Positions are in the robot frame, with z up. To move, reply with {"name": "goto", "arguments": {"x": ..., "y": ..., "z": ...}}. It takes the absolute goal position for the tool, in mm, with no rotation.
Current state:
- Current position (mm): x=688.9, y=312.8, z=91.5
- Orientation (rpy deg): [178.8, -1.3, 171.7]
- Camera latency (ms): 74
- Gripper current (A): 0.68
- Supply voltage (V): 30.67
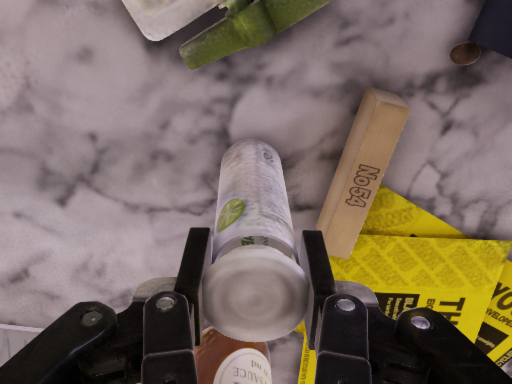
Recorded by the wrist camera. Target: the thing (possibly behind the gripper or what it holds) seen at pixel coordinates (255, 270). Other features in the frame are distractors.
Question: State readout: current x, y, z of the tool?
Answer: x=688.9, y=312.8, z=91.5
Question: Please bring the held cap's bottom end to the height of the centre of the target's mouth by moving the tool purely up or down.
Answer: {"name": "goto", "arguments": {"x": 688.9, "y": 312.8, "z": 88.8}}
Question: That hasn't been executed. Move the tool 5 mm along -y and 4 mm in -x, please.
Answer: {"name": "goto", "arguments": {"x": 684.9, "y": 307.8, "z": 91.5}}
